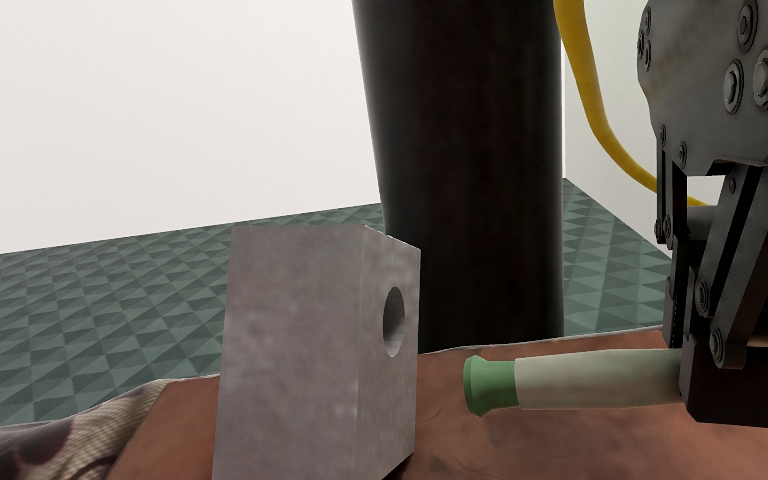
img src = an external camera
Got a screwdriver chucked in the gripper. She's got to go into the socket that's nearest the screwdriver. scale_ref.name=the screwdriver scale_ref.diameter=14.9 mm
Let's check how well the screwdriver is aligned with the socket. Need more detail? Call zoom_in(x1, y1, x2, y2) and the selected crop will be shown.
zoom_in(260, 80, 660, 480)
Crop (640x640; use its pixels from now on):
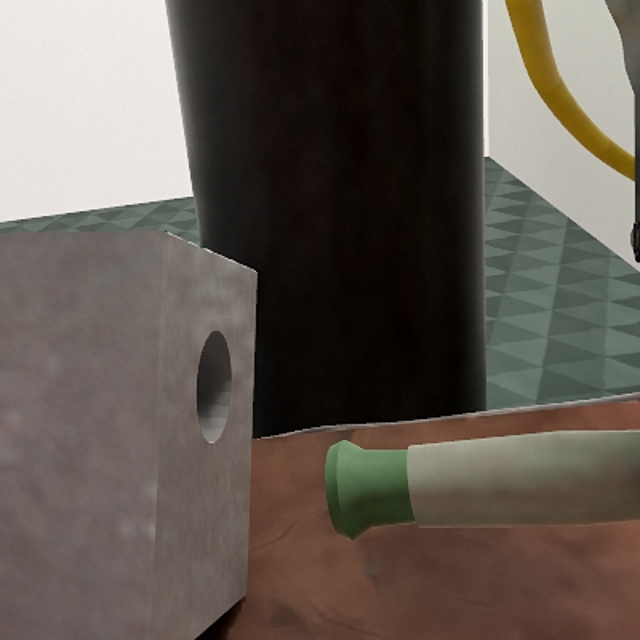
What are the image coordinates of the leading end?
(336, 489)
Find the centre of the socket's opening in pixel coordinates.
(215, 386)
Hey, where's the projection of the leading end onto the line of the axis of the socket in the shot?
(342, 392)
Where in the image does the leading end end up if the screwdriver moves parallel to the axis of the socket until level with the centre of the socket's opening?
(205, 477)
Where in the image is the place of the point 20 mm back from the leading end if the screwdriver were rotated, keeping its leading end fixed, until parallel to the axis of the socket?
(472, 502)
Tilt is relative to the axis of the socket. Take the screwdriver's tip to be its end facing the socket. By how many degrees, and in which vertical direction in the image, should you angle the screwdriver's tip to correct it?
8° up
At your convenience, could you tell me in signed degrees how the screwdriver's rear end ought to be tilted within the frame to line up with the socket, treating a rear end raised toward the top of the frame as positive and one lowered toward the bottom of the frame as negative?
-8°
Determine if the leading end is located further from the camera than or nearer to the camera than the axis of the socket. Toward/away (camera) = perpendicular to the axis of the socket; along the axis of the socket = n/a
nearer
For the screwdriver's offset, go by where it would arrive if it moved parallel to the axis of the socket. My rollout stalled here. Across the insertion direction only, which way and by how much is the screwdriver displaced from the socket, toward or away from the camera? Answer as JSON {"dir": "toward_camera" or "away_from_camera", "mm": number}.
{"dir": "toward_camera", "mm": 2}
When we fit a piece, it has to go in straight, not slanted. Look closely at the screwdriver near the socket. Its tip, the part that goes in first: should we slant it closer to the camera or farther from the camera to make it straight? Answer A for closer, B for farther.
A
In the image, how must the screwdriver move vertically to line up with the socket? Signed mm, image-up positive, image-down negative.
+15 mm
